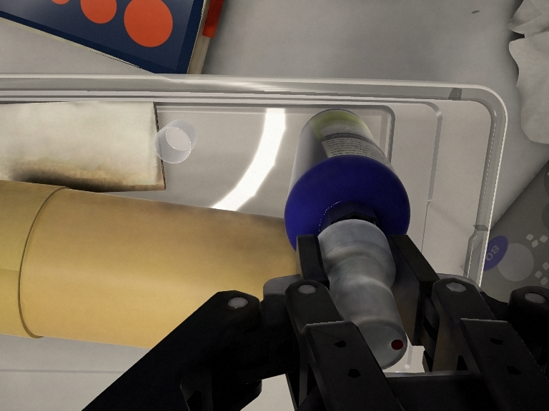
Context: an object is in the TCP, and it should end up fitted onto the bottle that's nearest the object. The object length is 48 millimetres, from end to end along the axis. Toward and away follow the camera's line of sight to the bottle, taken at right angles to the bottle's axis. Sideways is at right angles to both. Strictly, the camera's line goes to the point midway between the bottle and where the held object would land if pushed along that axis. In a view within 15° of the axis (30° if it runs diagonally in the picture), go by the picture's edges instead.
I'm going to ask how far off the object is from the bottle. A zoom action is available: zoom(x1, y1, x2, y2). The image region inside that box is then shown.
zoom(260, 150, 480, 370)
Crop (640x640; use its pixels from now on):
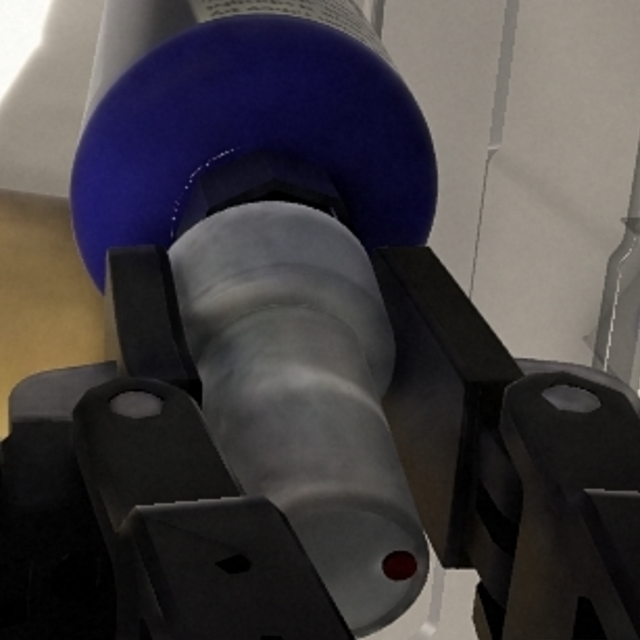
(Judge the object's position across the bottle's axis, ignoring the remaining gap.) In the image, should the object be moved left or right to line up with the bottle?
Right
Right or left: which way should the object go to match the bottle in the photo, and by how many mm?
Right, 3.3 mm
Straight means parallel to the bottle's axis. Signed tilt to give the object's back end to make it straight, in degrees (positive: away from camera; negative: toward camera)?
-8°
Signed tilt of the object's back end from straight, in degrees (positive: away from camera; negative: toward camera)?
+8°
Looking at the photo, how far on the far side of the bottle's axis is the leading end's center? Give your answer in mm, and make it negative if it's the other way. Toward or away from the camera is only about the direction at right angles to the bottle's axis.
2.6
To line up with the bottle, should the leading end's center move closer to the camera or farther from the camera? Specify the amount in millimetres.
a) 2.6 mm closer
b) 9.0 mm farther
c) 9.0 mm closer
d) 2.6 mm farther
a
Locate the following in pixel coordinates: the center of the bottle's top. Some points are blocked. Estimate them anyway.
(276, 264)
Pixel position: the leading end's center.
(260, 298)
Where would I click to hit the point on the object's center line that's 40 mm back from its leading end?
(331, 518)
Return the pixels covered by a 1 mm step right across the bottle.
8.1
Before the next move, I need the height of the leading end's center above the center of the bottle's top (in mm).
2.2 mm
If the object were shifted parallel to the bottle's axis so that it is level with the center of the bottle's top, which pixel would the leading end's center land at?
(258, 290)
